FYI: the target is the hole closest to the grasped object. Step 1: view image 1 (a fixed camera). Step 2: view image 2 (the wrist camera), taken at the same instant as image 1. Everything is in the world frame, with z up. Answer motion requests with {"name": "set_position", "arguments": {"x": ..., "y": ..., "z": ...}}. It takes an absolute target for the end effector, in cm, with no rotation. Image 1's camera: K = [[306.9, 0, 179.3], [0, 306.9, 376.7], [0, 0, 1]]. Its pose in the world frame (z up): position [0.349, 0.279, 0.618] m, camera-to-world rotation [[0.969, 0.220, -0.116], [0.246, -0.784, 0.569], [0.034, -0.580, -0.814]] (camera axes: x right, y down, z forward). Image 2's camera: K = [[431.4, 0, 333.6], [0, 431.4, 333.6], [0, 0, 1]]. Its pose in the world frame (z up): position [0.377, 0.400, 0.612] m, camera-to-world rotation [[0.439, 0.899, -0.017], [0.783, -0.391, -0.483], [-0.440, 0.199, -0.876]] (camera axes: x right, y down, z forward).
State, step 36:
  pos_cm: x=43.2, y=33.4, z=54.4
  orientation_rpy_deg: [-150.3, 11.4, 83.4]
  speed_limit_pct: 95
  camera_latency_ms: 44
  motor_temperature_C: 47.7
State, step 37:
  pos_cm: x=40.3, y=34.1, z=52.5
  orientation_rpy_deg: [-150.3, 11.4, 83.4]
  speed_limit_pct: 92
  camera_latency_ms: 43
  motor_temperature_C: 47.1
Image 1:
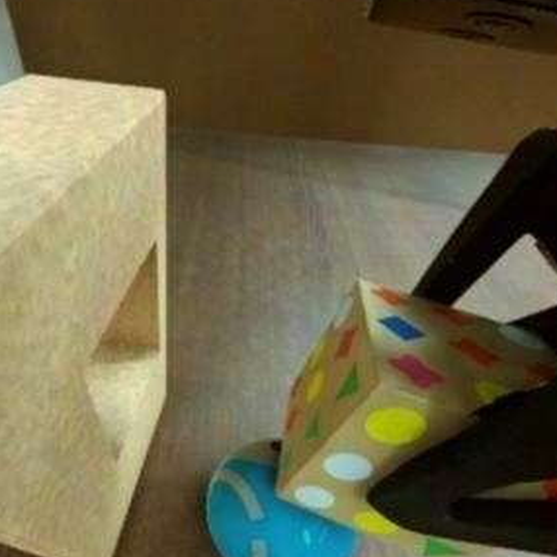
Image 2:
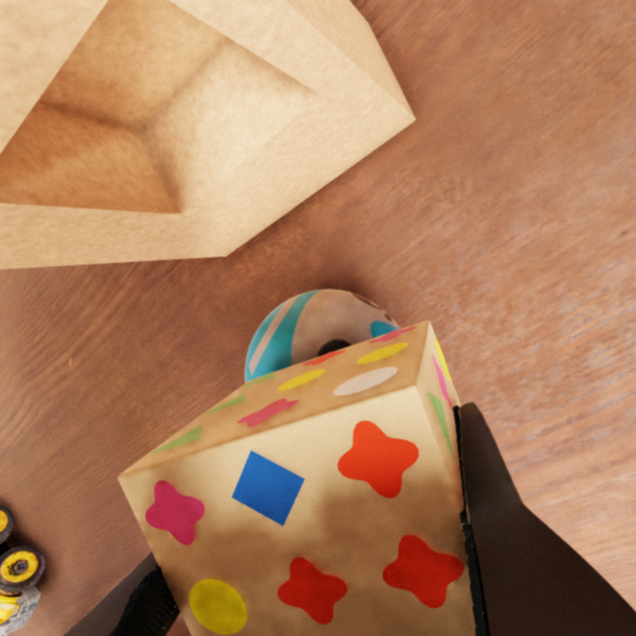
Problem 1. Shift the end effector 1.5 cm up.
{"name": "set_position", "arguments": {"x": 40.3, "y": 34.1, "z": 54.0}}
